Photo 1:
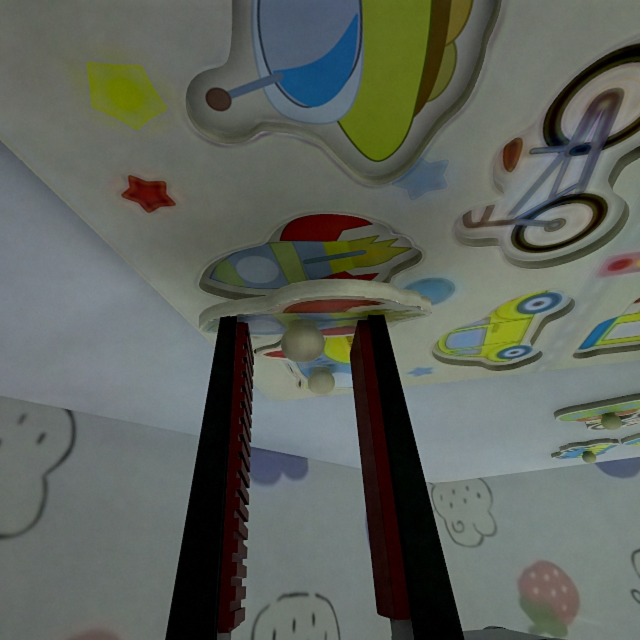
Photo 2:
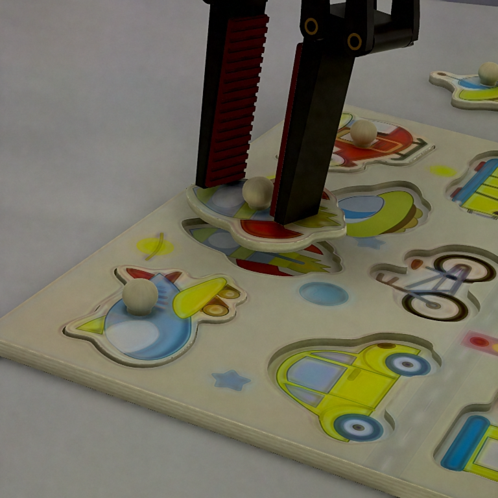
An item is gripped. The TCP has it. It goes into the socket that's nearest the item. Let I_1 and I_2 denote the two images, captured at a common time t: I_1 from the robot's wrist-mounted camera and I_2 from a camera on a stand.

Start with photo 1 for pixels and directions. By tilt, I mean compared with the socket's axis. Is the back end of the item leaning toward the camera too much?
No
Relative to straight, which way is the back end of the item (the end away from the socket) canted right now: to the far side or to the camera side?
Far side
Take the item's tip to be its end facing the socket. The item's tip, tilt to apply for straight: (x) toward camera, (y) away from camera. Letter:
y
